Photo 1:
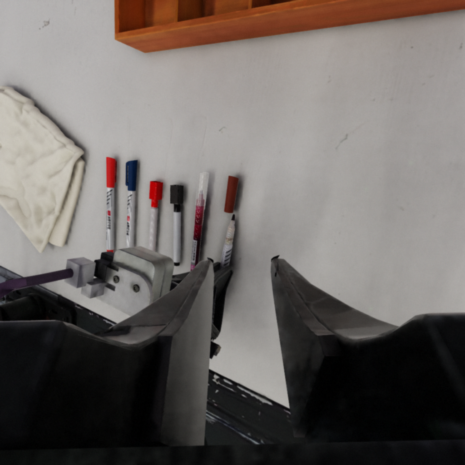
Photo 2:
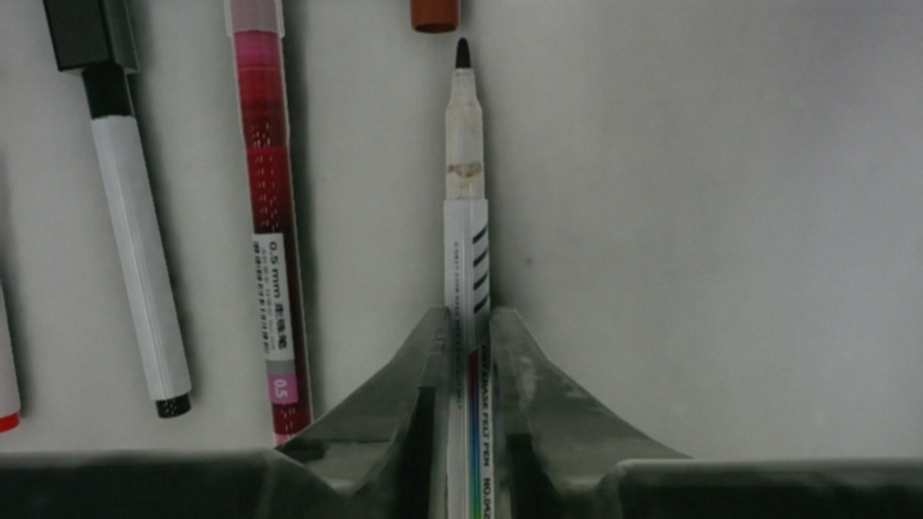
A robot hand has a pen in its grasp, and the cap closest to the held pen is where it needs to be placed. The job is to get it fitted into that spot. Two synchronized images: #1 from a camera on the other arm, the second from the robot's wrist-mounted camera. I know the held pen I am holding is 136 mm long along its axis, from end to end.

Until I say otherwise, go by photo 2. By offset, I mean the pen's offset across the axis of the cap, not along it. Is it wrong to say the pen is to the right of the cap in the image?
No

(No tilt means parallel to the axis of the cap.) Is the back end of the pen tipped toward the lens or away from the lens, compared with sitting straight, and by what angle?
Toward the lens, 4°

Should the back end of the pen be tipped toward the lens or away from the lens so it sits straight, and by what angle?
Away from the lens, 4°

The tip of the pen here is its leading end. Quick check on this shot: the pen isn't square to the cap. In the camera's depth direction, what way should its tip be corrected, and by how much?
Toward the camera, 4°

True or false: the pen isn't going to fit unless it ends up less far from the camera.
True

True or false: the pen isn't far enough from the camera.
False

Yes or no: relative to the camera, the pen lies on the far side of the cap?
Yes
